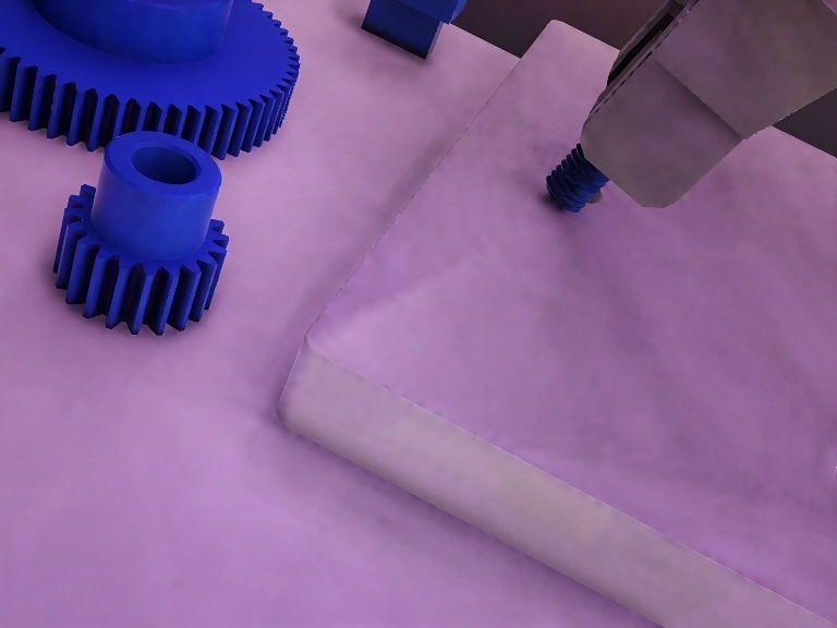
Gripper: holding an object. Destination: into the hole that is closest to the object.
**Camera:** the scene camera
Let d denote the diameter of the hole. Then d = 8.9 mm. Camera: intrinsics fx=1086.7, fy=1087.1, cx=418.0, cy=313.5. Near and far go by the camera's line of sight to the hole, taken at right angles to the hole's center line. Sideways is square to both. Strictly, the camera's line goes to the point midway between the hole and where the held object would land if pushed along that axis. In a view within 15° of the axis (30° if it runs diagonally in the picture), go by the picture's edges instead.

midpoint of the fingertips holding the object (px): (623, 142)
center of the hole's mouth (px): (578, 187)
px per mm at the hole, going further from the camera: 2.5
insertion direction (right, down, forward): [-0.34, 0.74, 0.58]
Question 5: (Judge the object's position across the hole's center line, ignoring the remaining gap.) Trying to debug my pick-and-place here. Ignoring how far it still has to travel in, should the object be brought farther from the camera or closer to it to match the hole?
Farther
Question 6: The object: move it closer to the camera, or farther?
Farther
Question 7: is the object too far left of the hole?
yes
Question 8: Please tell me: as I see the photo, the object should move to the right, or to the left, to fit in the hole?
To the right
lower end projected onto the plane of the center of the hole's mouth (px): (558, 201)
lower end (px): (562, 195)
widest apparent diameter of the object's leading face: 48 px
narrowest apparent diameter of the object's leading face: 19 px
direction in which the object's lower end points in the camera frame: [-0.58, 0.61, 0.54]
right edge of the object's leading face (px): (580, 211)
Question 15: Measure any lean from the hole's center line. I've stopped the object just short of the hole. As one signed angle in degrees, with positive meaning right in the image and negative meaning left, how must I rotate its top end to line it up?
-16°
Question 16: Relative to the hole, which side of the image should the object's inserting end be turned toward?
Right
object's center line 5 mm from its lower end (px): (581, 175)
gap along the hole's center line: 1 mm
